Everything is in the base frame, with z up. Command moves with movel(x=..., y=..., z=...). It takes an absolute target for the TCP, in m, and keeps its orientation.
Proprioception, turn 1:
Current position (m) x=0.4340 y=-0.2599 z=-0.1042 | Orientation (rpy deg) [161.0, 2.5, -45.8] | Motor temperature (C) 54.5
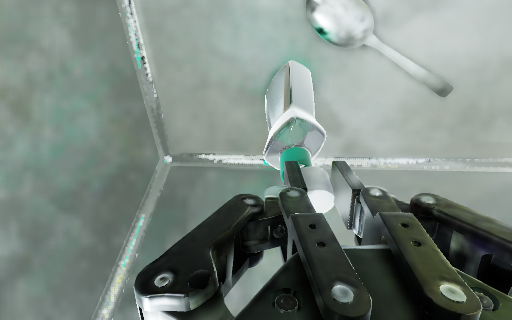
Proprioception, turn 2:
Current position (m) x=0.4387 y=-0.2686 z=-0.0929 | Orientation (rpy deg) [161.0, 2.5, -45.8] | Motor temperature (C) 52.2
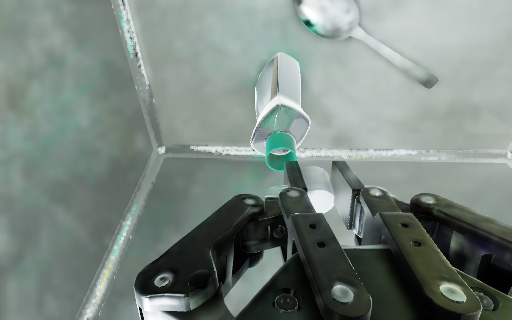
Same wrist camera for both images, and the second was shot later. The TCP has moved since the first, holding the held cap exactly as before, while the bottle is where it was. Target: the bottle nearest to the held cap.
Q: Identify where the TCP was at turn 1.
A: x=0.4340 y=-0.2599 z=-0.1042

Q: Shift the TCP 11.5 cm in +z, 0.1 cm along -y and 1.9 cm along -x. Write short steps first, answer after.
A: Now at x=0.4387 y=-0.2686 z=-0.0929
Move by x=-0.0190 y=-0.0010 z=0.1150
x: 0.4387 - 0.0190 = 0.4197
y: -0.2686 - 0.0010 = -0.2696
z: -0.0929 + 0.1150 = 0.0221
Answer: movel(x=0.4197, y=-0.2696, z=0.0221)

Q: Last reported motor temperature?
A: 52.2 C
